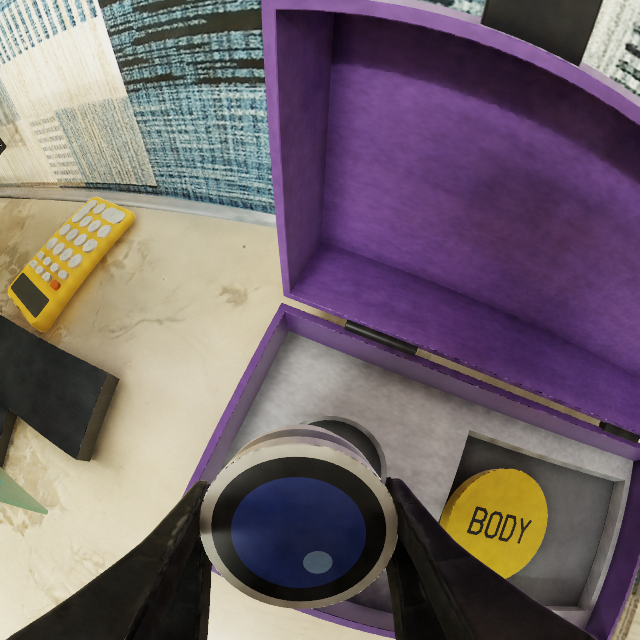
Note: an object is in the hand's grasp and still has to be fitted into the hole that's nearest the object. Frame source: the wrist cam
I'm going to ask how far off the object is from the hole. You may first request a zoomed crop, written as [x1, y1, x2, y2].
[220, 350, 490, 620]
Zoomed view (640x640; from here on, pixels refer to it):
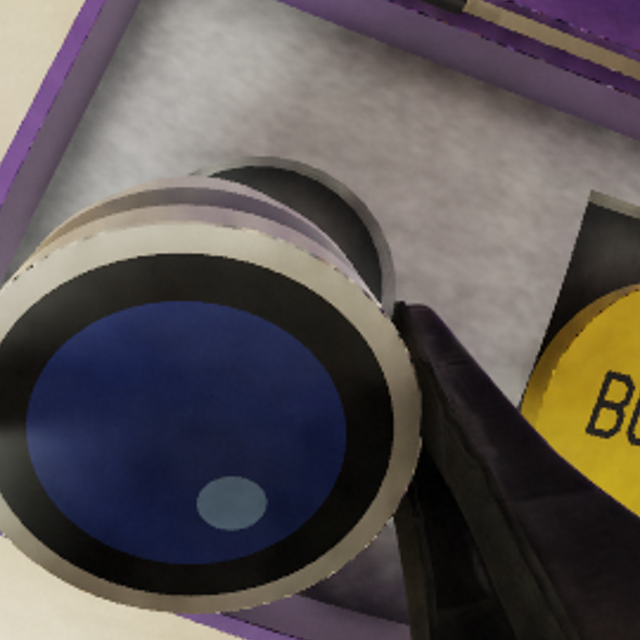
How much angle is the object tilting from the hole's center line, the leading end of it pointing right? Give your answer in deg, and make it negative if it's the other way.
-2
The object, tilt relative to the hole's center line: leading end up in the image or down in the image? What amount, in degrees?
17 degrees up
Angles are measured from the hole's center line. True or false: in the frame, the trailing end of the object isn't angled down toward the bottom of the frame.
False
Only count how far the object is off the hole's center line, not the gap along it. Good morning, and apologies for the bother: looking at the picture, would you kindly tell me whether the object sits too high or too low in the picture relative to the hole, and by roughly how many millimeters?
Too low, by 4.1 mm
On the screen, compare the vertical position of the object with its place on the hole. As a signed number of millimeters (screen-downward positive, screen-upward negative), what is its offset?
+4.1 mm
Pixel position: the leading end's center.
(191, 315)
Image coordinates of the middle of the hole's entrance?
(258, 289)
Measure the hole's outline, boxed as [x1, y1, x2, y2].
[121, 156, 394, 420]
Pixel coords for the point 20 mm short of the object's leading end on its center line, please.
(189, 359)
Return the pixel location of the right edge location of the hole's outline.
(396, 284)
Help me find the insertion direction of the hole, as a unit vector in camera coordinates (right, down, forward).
[0.00, 0.43, 0.90]
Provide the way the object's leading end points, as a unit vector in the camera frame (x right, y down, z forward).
[-0.04, 0.16, 0.99]
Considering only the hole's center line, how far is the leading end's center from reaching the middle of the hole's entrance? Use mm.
Hard to tell when looking along the axis: probably 26 to 44 mm. A look from the side would settle it.
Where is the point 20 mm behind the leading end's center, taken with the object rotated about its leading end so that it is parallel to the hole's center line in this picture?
(184, 322)
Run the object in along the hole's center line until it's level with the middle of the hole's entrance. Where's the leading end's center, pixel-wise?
(200, 308)
